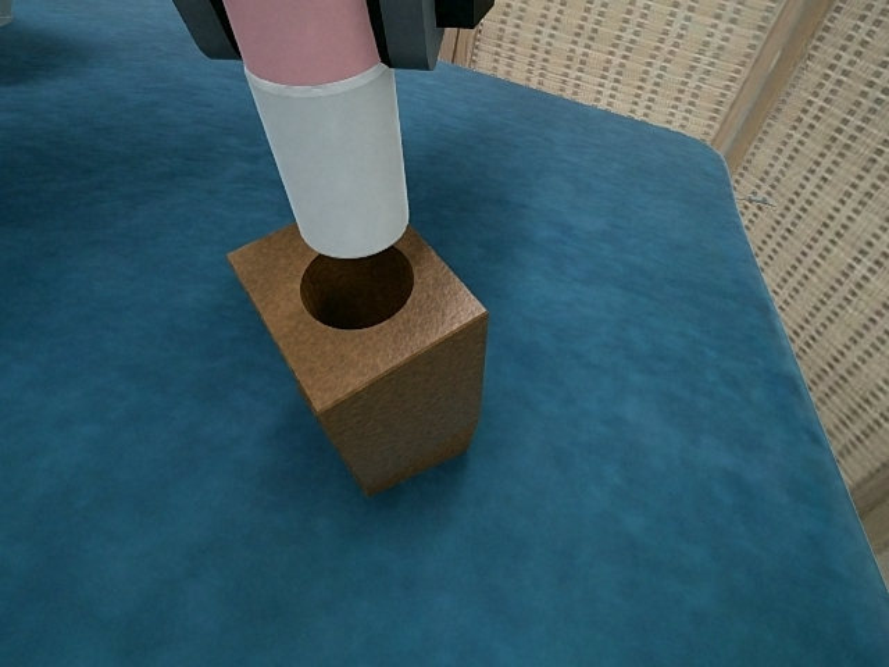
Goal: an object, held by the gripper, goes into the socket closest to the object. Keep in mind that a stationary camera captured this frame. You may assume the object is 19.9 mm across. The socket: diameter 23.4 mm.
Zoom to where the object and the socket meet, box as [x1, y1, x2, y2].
[40, 0, 580, 540]
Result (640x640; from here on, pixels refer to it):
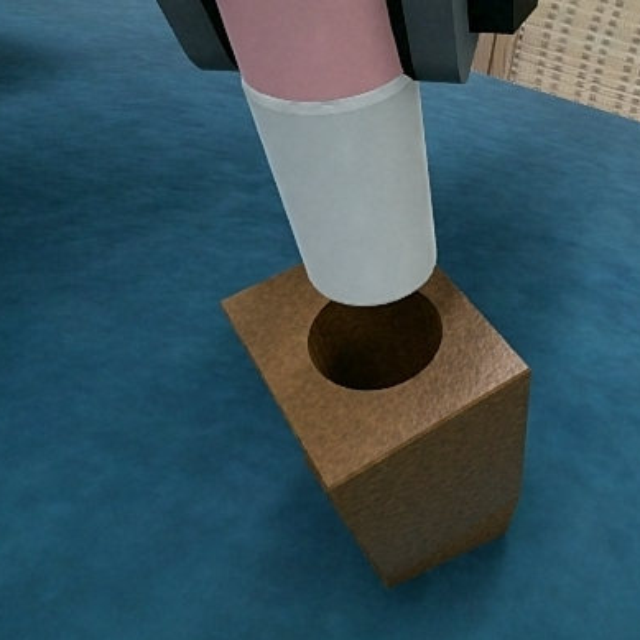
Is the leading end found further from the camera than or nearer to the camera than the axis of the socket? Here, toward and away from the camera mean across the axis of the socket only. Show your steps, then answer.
Leading end at [373, 263], socket at [375, 333]
Gap along the axis ≈ 13.8 mm
Pushed straight in, it lands at [387, 320]
Its miss has a component of 9.9 px further from the camera
Scale that way ≈ 4.43 px/mm
Offset = 9.9 / 4.43 = 2.2 mm
=> further
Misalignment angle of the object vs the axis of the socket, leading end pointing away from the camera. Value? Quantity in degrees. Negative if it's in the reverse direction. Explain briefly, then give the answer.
If it were straight, the object would be seen about 46° from end-on
It's seen about 50° from end-on
Its back end leans 50 - 46 = 4° further from the camera, so its leading end points nearer to the camera
=> -4
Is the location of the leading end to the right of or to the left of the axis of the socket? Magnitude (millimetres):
right, 2.7 mm
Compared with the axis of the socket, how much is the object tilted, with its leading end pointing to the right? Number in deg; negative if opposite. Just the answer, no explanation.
-2
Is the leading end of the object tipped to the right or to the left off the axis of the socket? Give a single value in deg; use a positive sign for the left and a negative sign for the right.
2
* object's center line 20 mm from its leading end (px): [346, 142]
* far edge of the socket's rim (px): [362, 285]
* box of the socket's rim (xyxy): [307, 282, 442, 390]
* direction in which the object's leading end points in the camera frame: [0.02, 0.59, 0.81]
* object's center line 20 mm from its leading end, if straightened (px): [343, 149]
